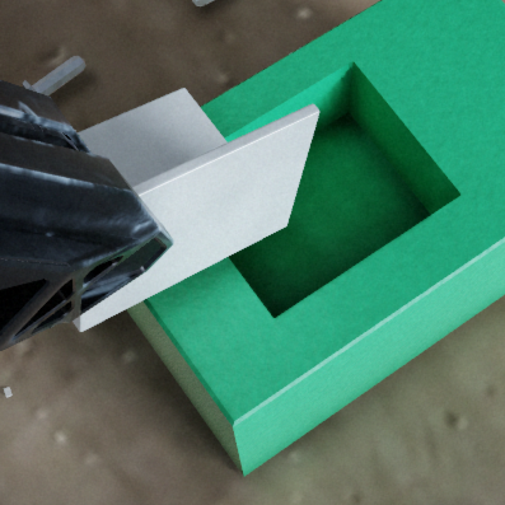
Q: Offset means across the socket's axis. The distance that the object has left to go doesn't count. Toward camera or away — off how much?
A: 3.2 mm toward the camera.
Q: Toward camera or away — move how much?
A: 3.2 mm away from the camera.
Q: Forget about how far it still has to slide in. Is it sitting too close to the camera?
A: Yes
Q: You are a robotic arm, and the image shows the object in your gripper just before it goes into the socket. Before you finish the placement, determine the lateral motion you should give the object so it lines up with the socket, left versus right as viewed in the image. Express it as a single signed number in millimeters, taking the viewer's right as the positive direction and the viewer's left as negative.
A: +32.5 mm
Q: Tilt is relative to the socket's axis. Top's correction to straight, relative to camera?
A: 8° toward the camera.
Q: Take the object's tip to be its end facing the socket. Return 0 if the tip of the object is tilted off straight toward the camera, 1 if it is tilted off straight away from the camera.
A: 0
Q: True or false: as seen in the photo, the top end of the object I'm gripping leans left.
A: False
